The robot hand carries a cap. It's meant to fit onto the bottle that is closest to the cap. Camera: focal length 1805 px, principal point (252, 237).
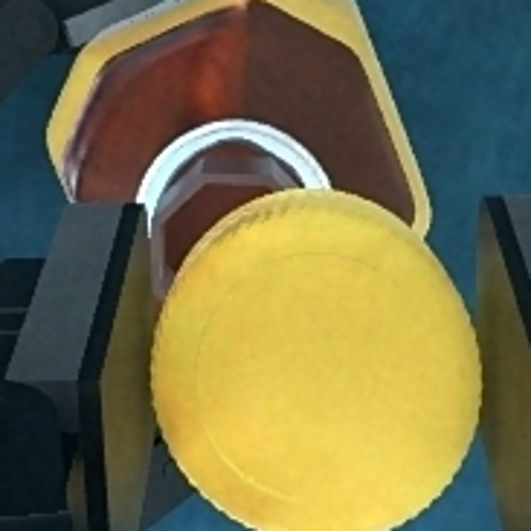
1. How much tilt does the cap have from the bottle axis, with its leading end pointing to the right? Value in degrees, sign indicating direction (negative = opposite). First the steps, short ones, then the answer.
Leading end at (317, 343)
10 mm back along its center line: (320, 359)
If it were straight, that would be at (320, 372)
The difference has a component of 0.0 px to the left
At about 11.2 px/mm, that's 0.0 / 11.2 = 0.0 mm
Its rear end leans asin(0.0 / 10) = 0° that way
Answer: 0
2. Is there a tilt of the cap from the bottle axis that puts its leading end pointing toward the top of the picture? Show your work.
Leading end at (317, 343)
10 mm back along its center line: (320, 359)
If it were straight, that would be at (320, 372)
The difference has a component of 12.6 px toward the top of the picture
At about 10.78 px/mm, that's 12.6 / 10.78 = 1.2 mm
Its rear end leans asin(1.2 / 10) = 7° that way, so its leading end points toward the bottom of the picture
Answer: no
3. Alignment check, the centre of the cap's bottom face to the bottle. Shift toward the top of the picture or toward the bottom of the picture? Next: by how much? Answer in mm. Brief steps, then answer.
Leading end at (317, 343), bottle at (233, 258)
Gap along the axis ≈ 71.6 mm
Pushed straight on, it lands at (307, 201)
Its miss has a component of 57.7 px toward the top of the picture
Scale that way ≈ 7.3 px/mm
Offset = 57.7 / 7.3 = 7.9 mm
Answer: 7.9 mm down
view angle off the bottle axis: 13°
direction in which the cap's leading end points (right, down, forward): [0.02, -0.09, 1.00]
